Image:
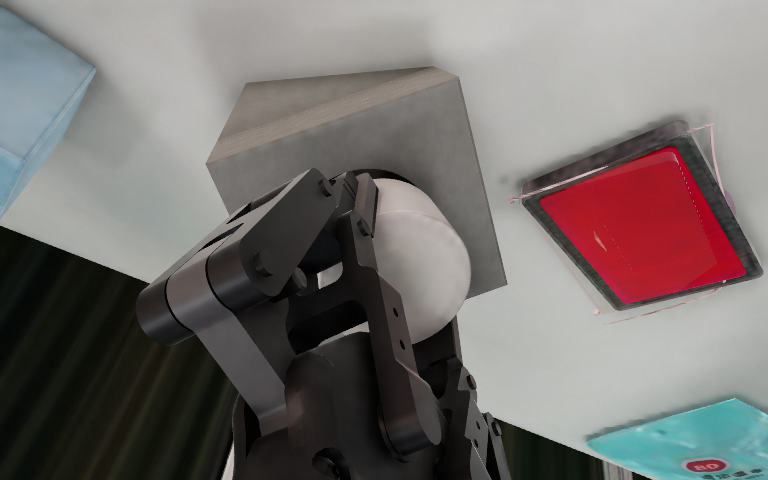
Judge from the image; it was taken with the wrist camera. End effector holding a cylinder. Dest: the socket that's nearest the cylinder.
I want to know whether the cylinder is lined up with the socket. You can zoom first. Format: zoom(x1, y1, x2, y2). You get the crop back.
zoom(230, 90, 510, 370)
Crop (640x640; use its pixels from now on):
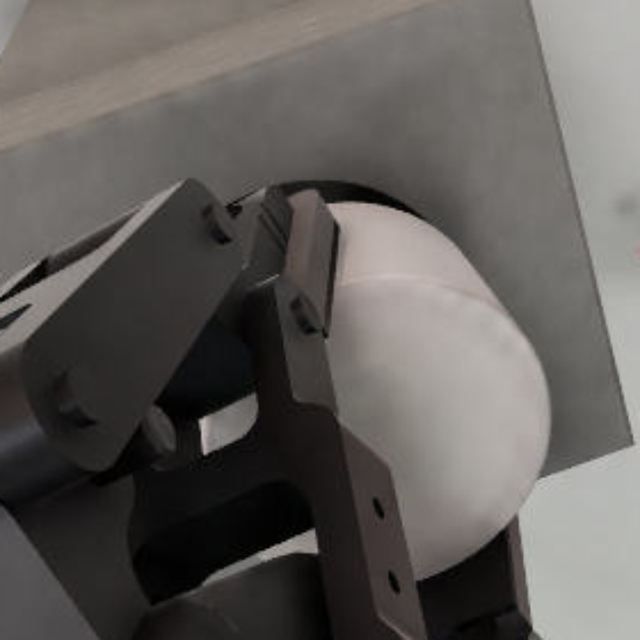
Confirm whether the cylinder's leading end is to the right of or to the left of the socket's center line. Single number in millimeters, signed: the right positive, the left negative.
+4.4
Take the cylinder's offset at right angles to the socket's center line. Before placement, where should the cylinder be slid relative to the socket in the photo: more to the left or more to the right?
It should be slid more to the left.
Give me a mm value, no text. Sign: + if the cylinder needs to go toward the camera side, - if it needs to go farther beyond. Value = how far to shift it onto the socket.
1.8
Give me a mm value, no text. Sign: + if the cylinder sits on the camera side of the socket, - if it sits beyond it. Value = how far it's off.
-1.8
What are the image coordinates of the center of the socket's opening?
[312, 338]
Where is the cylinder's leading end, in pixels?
[341, 345]
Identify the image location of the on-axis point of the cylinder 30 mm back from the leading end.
[373, 421]
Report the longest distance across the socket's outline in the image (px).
326 px
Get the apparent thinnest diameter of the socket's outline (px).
297 px
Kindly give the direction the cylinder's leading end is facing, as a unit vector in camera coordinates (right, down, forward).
[-0.18, -0.40, 0.90]
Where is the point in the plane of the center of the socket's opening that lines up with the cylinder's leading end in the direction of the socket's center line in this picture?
[338, 338]
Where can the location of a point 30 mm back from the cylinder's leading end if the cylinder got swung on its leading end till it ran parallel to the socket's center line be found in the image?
[371, 420]
